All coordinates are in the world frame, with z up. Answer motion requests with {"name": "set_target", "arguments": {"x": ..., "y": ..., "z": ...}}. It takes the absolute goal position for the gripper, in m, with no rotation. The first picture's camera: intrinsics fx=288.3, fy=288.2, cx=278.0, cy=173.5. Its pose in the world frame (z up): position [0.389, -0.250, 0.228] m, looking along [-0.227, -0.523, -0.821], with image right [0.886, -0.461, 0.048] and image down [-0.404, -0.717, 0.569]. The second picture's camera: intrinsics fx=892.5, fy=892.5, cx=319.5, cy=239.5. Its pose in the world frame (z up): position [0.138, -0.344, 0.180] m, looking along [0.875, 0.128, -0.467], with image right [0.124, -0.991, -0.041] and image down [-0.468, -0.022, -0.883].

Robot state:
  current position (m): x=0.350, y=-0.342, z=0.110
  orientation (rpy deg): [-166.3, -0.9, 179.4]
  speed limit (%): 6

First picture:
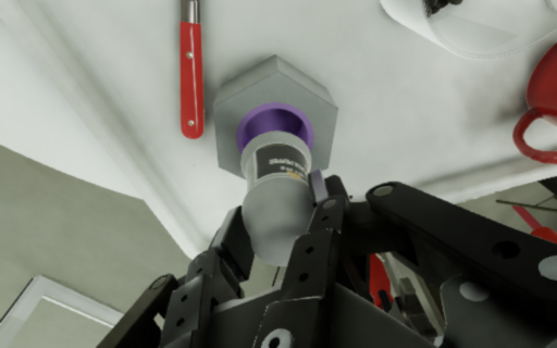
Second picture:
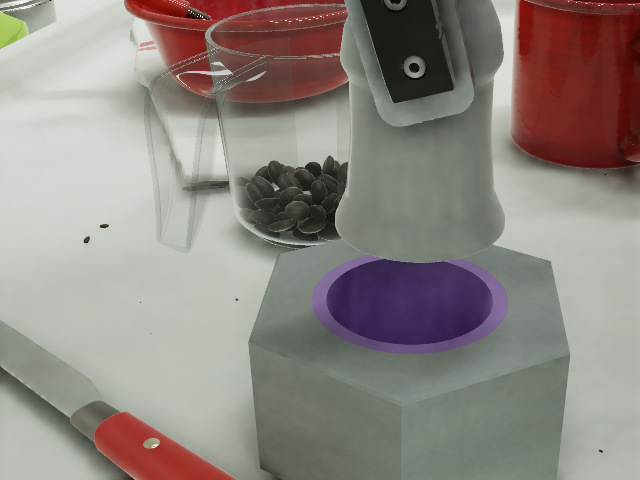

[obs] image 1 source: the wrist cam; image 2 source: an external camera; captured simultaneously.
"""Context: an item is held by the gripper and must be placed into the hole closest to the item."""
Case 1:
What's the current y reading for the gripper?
-0.342
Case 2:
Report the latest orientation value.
[-166.3, -0.9, 179.4]
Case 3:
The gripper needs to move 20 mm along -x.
{"name": "set_target", "arguments": {"x": 0.330, "y": -0.342, "z": 0.110}}
